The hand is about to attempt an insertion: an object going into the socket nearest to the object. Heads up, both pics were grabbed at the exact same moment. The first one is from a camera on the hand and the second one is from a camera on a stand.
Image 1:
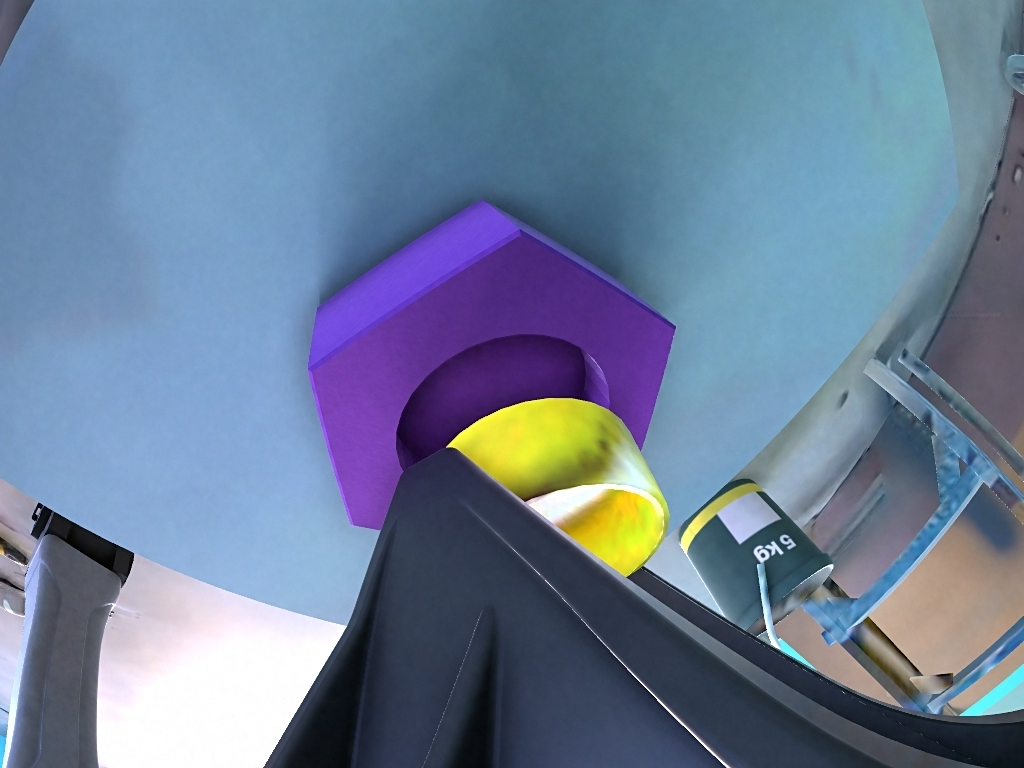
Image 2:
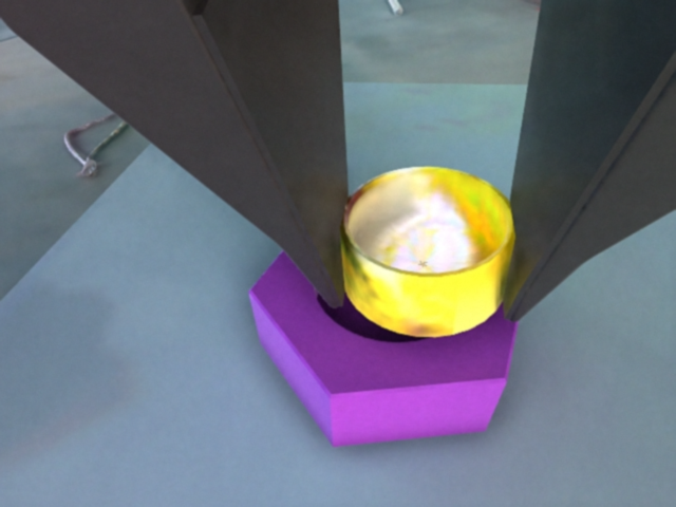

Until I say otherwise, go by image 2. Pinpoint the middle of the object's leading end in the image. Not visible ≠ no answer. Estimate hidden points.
[422, 272]
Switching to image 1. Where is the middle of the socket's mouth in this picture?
[508, 434]
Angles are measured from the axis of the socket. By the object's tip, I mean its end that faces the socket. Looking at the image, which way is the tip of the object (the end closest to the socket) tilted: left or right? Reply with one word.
right
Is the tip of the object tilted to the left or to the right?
The tip is tilted to the right.
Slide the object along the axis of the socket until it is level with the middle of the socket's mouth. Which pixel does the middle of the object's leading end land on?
[523, 459]
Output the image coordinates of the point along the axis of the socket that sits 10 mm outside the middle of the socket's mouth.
[526, 473]
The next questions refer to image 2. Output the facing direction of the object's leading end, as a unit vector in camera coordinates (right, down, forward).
[0.10, 0.71, 0.70]
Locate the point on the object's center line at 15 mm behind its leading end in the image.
[424, 225]
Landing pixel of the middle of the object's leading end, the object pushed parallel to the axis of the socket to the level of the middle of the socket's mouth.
[419, 288]
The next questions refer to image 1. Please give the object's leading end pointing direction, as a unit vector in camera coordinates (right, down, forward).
[-0.22, -0.56, 0.80]
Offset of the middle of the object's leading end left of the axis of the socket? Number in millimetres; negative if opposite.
-0.5
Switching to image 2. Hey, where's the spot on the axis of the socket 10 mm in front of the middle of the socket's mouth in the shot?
[393, 249]
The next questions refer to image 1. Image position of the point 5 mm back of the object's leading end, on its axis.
[540, 501]
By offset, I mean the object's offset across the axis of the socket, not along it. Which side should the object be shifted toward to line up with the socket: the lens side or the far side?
the lens side
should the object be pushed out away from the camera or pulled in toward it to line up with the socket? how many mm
pulled in toward the camera, 7.7 mm
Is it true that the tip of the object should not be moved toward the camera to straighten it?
No
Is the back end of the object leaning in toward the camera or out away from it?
toward
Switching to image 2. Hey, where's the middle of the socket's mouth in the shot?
[391, 278]
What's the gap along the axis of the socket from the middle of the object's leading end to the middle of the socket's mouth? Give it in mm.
5.8 mm
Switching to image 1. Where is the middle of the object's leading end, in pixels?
[533, 480]
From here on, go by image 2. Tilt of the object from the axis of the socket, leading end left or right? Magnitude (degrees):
Right, 4°
